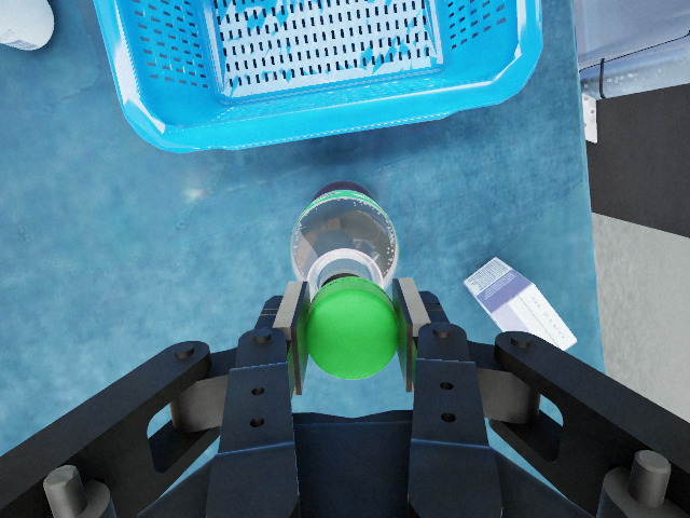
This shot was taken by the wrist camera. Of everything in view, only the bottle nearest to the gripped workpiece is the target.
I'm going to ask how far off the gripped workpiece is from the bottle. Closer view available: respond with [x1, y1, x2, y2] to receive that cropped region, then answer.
[270, 230, 420, 380]
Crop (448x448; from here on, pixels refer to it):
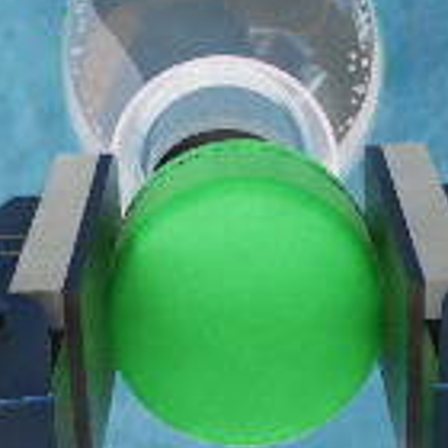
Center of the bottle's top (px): (224, 208)
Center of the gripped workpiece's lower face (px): (243, 268)
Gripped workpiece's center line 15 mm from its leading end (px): (245, 314)
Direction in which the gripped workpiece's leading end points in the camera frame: [0.00, -0.19, 0.98]
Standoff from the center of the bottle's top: 21.4 mm
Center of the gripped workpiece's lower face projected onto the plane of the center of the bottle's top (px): (239, 206)
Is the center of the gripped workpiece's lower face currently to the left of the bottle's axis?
No
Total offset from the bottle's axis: 2.1 mm
